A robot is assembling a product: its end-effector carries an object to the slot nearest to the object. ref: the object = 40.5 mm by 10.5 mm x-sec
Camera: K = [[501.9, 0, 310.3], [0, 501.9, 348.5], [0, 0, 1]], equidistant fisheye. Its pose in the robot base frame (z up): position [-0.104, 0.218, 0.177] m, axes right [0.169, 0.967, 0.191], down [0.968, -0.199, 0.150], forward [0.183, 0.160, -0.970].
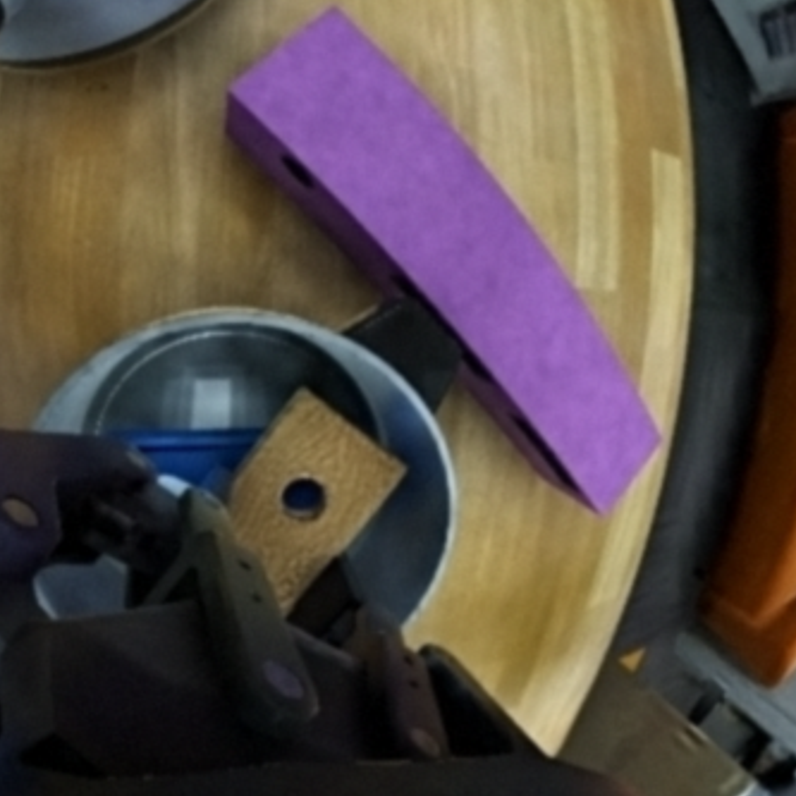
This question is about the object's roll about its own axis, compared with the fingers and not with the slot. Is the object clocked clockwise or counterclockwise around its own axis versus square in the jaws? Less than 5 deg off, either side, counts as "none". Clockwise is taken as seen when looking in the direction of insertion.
none

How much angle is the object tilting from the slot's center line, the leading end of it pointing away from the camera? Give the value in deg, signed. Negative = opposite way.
+0.9

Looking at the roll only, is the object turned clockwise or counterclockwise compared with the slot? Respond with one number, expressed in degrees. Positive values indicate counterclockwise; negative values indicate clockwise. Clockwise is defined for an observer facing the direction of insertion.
+9.7

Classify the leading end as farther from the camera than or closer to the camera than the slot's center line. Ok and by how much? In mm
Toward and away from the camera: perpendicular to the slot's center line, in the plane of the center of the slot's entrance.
Hard to tell from this view: probably between 12.0 mm closer and 2.0 mm farther. A closer look or another angle would help.

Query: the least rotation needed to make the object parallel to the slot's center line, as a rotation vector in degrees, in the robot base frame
[3, 2, -6]

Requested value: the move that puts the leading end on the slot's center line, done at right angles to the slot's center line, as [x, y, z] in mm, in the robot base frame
[1.2, 0.9, -4.1]

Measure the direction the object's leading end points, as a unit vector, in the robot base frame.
[-0.65, 0.76, -0.06]

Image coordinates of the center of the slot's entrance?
(444, 331)

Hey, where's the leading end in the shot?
(356, 426)

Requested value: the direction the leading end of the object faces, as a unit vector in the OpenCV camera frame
[0.61, -0.79, 0.06]

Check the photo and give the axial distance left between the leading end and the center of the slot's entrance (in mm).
40.9 mm

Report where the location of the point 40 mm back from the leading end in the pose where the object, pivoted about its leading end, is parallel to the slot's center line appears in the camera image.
(264, 517)

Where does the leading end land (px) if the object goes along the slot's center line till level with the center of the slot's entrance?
(447, 329)
